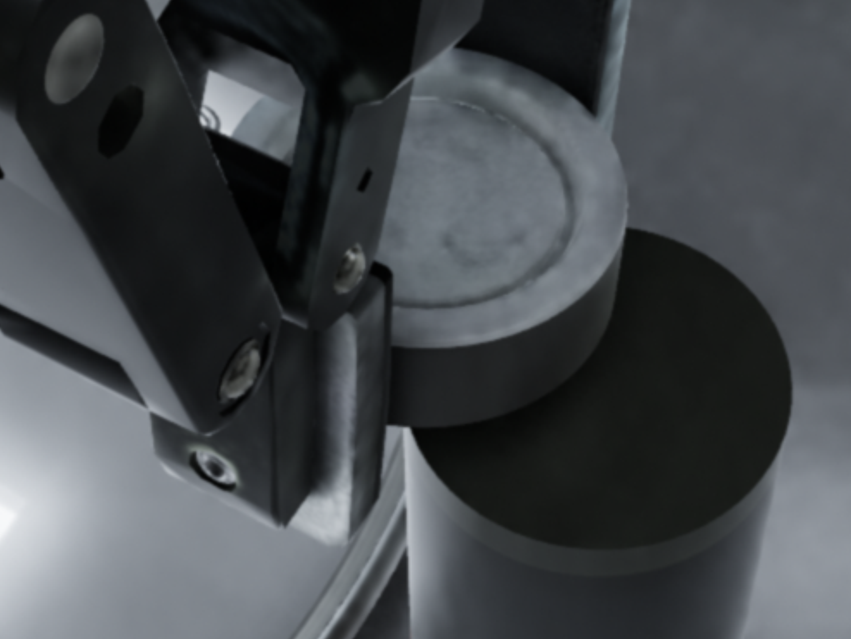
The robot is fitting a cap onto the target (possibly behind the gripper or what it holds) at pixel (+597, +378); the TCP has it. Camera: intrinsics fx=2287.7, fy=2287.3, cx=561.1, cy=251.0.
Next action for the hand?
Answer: Swing the cap's back end 2.6° left and 5.2° closer to the camera, pivoting on its leading end. Move the cap 18.7 mm right and 7.5 mm closer to the camera. Then slide it straight on.
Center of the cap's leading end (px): [419, 270]
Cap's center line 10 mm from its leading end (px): [422, 204]
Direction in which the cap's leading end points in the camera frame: [-0.08, 0.67, 0.74]

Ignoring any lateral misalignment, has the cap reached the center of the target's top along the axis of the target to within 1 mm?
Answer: No
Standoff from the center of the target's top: 7.9 mm
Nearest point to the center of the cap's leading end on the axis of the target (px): [601, 335]
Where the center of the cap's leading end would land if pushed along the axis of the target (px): [420, 315]
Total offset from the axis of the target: 20.1 mm
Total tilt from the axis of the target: 5.8°
